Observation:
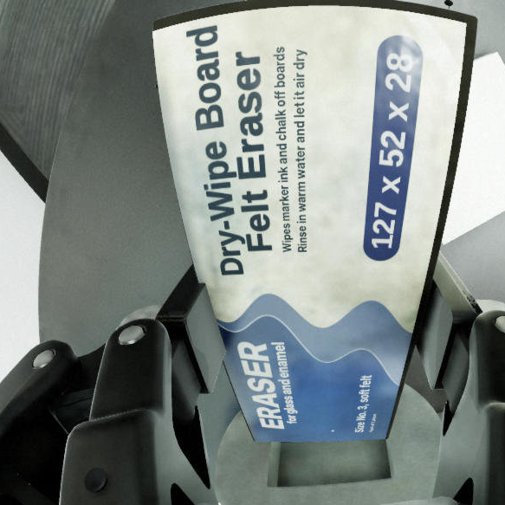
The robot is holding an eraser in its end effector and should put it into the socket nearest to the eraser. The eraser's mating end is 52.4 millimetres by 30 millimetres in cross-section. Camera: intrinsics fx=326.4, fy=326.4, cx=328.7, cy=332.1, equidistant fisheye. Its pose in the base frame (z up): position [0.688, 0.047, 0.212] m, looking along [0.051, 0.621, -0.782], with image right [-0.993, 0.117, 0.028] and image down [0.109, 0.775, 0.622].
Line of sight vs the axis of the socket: 31.2°
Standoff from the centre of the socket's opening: 31 mm
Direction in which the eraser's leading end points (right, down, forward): [-0.01, 0.71, 0.71]
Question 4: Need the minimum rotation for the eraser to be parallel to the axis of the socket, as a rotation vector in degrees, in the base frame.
[6, 0, 7]
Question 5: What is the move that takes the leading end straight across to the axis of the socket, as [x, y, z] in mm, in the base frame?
[0.3, 0.0, 1.1]
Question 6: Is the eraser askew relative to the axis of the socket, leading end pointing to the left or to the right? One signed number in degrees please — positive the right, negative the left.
-5.8
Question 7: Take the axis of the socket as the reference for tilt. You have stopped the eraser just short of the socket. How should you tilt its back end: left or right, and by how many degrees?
Left, 5.8°
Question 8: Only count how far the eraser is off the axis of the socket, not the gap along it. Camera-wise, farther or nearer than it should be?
Farther
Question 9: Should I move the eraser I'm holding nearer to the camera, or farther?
I should move it nearer.
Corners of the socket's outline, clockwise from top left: (272, 425), (385, 414), (395, 477), (266, 487)
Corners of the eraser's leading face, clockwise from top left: (260, 380), (380, 378), (389, 440), (253, 442)
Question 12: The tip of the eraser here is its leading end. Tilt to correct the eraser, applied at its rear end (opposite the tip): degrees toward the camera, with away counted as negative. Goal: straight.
-7.5°
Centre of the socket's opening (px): (329, 450)
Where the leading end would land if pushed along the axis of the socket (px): (329, 448)
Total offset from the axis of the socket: 1 mm
